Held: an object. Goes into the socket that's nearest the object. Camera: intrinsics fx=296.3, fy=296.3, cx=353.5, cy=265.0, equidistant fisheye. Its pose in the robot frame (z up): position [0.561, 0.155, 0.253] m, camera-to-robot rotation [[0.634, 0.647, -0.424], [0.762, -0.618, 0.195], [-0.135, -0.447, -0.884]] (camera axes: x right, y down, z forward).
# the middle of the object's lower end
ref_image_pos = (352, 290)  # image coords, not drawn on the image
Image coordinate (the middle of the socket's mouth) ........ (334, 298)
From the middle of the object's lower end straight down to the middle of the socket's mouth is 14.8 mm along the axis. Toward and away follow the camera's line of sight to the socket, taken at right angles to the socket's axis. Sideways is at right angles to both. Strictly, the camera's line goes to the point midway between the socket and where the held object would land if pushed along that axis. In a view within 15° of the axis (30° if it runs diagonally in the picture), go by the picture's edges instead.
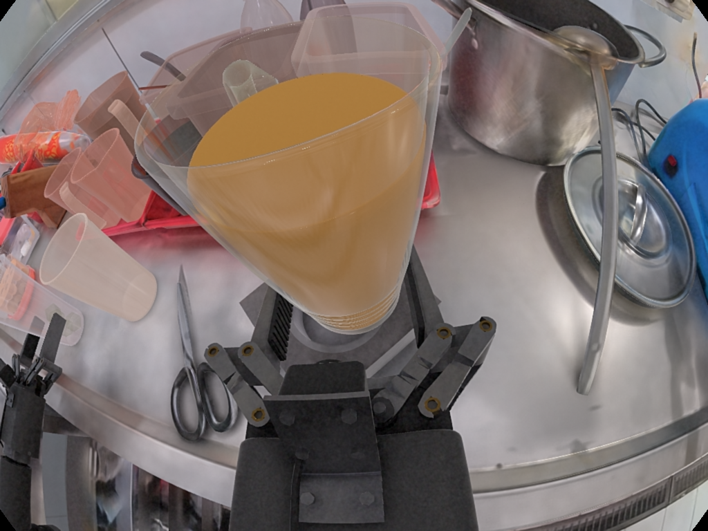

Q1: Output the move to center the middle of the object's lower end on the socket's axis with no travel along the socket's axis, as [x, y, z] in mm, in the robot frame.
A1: [-10.0, -12.2, 0.0]

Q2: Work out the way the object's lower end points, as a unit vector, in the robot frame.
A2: [0.00, -0.01, -1.00]

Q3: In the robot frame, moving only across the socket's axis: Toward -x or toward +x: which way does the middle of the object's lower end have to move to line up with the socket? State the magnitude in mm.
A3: 10.0 mm -x

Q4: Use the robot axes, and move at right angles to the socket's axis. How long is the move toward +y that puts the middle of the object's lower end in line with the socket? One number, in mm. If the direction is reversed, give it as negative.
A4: -12.2

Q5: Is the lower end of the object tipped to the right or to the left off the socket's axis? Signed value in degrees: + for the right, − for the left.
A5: -1

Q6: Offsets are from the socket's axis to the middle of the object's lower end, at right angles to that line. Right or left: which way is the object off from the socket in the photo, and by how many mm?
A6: Right, 14.5 mm

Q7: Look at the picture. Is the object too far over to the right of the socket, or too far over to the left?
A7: right

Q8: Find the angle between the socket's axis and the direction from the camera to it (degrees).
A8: 23

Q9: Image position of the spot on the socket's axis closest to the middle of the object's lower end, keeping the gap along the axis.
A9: (330, 291)

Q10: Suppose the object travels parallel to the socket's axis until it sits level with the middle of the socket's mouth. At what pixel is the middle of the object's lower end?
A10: (355, 297)
